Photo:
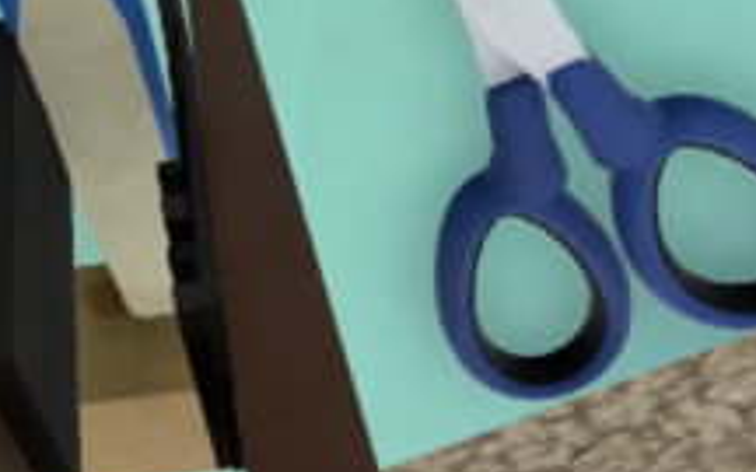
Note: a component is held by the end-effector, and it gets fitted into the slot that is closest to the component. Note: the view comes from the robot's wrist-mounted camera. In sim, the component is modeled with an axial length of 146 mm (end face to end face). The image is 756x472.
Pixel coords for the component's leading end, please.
[174, 302]
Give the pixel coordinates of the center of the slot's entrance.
[129, 295]
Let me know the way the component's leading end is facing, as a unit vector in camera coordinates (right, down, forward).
[0.18, 0.43, 0.88]
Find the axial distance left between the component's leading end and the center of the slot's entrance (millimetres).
3
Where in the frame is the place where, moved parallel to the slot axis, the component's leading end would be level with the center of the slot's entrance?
[174, 310]
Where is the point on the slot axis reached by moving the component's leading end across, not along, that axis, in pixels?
[128, 287]
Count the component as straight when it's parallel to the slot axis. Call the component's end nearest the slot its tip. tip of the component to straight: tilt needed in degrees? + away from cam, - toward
-4.9°
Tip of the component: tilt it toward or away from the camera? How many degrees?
Toward, 4.9°
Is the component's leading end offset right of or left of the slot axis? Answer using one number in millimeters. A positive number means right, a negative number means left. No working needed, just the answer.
+6
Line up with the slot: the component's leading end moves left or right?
left
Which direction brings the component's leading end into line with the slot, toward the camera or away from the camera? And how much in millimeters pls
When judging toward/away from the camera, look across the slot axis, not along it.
3 mm away
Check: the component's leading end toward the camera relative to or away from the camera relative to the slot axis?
toward
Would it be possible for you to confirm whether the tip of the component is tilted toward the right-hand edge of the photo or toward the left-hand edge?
It is tilted toward the right-hand edge.
